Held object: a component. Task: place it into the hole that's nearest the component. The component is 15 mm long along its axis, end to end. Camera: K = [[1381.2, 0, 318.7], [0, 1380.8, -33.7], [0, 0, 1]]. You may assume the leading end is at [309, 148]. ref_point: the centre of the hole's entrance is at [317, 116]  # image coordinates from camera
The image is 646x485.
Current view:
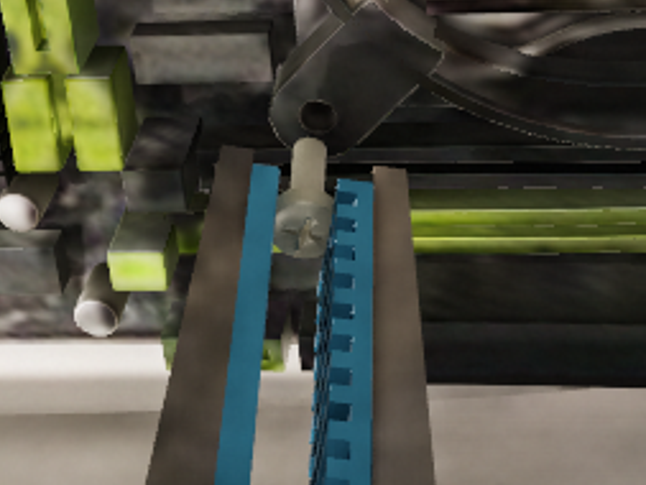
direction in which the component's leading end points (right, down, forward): [0.04, -0.51, 0.86]
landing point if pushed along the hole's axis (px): [311, 139]
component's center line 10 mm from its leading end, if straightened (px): [299, 195]
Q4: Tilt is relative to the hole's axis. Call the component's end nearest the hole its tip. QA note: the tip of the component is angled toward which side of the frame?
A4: Left
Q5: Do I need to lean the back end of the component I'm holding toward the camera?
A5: Yes.
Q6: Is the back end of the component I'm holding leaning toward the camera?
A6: No.
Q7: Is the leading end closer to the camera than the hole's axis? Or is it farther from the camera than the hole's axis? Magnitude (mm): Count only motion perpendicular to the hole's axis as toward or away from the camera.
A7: 3 mm farther
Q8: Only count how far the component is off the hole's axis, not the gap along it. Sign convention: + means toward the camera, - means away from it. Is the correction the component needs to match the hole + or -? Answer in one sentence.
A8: The correction is +.
